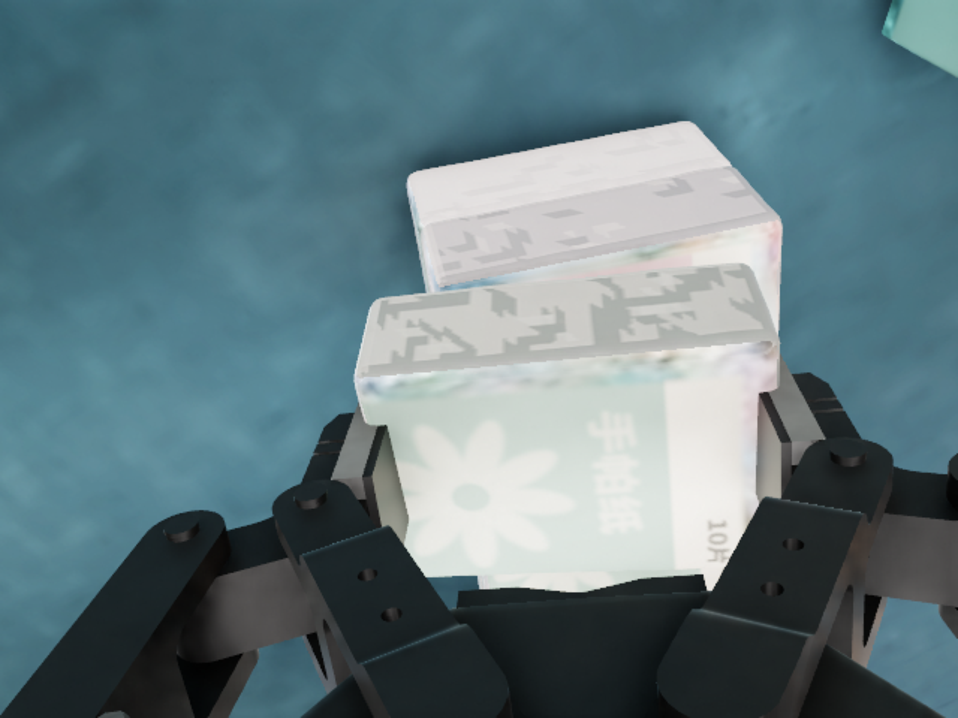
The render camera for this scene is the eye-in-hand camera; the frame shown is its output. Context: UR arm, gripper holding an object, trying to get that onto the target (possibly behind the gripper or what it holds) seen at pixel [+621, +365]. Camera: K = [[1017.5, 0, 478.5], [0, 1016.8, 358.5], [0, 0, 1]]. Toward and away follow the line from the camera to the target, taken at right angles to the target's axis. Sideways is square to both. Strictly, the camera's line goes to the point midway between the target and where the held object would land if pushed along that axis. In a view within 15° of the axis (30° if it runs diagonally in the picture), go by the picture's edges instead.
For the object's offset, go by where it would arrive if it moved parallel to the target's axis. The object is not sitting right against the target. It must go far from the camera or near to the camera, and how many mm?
Far from the camera, by 6.3 mm.
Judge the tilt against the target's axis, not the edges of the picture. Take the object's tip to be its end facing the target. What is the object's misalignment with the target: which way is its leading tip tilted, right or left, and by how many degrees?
Right, 10 degrees
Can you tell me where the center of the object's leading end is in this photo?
(570, 388)
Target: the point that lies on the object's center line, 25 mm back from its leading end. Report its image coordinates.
(576, 472)
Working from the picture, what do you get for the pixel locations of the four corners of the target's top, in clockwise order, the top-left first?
(437, 289), (788, 220), (776, 430), (474, 493)
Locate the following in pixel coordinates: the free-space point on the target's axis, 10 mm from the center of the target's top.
(635, 394)
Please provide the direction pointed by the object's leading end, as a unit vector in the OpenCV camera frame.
[0.03, -0.58, 0.82]
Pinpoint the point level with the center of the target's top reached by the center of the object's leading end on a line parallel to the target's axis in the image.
(561, 366)
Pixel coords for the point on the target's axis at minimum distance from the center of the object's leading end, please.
(632, 387)
